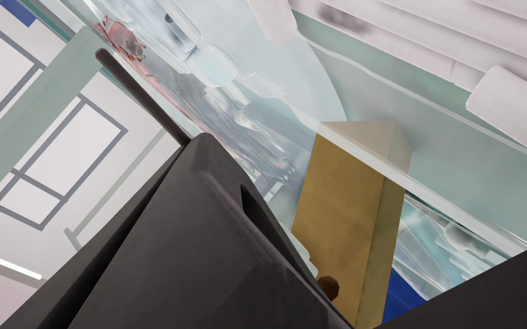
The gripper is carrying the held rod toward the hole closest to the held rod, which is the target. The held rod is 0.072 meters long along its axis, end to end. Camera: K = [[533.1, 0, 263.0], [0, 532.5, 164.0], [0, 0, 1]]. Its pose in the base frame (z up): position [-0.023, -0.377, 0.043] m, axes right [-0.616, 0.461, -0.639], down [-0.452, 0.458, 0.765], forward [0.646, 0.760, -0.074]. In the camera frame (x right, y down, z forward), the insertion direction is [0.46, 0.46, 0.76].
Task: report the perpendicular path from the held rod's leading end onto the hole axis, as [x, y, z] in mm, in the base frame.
[-1.6, 0.0, 0.8]
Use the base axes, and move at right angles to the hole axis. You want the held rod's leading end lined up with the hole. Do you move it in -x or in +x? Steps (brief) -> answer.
Move right ≈ 0.5 mm, along [-0.69, 0.00, -0.72]
Move down in the image ≈ 1.7 mm, along [-0.72, 0.00, 0.69]
x: 0.5 × -0.69 + 1.7 × -0.72 = -1.6 mm
So: -x
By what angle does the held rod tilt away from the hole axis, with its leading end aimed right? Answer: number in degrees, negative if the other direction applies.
6
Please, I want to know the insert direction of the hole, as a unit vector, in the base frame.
[0.00, 1.00, 0.00]
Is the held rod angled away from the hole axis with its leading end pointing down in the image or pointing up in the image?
Down
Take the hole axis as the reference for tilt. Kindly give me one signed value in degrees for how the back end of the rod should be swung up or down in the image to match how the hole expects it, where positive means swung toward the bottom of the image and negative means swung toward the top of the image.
+14°
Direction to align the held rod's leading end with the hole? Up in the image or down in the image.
Down
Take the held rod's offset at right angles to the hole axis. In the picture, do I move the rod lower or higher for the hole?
Move it lower in the picture.
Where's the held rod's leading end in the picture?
(313, 274)
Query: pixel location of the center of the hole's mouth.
(326, 289)
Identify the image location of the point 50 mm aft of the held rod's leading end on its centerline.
(181, 137)
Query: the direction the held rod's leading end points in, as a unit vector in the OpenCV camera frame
[0.54, 0.63, 0.56]
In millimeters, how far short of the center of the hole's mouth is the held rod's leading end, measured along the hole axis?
6.7 mm
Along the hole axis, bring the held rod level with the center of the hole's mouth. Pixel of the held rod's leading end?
(323, 282)
